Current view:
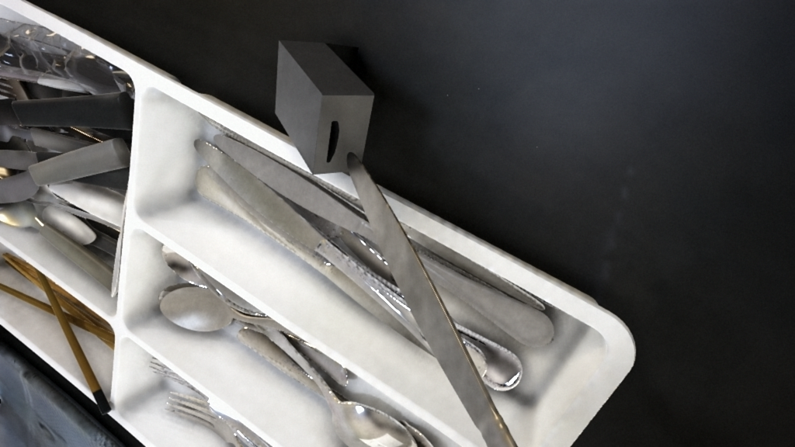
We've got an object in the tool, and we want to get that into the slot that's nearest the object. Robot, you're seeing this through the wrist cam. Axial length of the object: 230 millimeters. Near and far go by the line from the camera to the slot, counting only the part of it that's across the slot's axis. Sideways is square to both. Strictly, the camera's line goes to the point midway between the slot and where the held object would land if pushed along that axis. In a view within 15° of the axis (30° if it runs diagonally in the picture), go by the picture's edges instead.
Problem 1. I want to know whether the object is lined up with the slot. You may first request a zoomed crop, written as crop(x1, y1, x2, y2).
crop(250, 90, 460, 300)
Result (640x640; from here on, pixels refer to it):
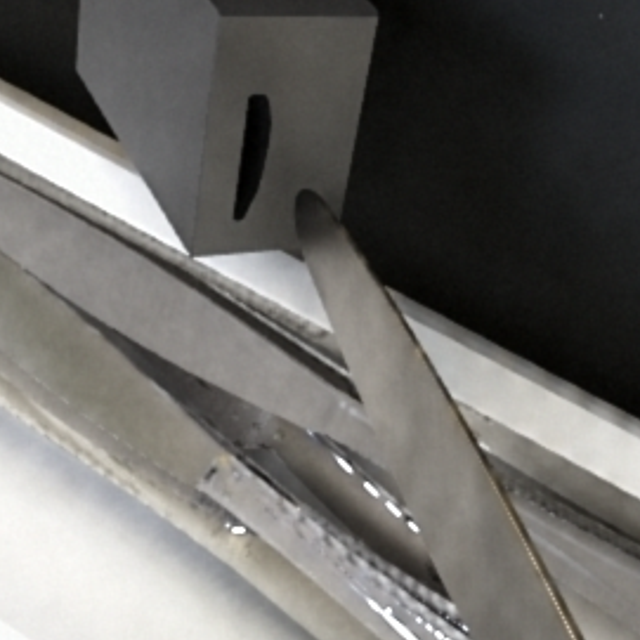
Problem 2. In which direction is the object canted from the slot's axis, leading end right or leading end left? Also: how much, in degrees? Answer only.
Right, 5°
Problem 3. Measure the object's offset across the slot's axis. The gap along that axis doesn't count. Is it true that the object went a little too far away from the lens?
Yes
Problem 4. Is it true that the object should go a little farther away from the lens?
No
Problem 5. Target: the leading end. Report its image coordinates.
(297, 200)
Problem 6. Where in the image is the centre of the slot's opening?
(253, 159)
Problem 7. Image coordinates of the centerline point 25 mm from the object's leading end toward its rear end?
(360, 315)
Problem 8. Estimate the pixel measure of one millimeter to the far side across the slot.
6.4
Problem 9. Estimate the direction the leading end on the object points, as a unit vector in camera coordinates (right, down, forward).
[-0.37, -0.65, 0.66]
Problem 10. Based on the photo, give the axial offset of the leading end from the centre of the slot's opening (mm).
2.4 mm
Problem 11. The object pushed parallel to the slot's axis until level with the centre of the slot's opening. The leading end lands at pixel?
(290, 191)
